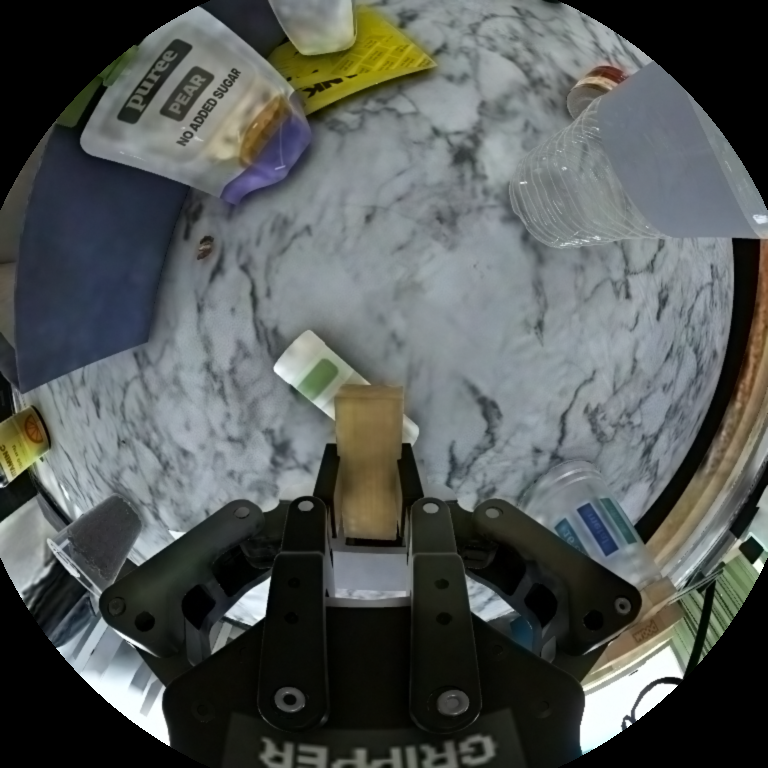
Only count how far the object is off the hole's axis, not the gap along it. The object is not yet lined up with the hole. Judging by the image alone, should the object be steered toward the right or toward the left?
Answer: Toward the right

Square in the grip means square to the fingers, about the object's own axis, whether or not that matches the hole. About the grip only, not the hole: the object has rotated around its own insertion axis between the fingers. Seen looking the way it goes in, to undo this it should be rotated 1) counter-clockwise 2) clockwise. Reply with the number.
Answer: 1

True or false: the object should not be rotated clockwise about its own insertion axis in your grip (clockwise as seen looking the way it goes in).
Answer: True
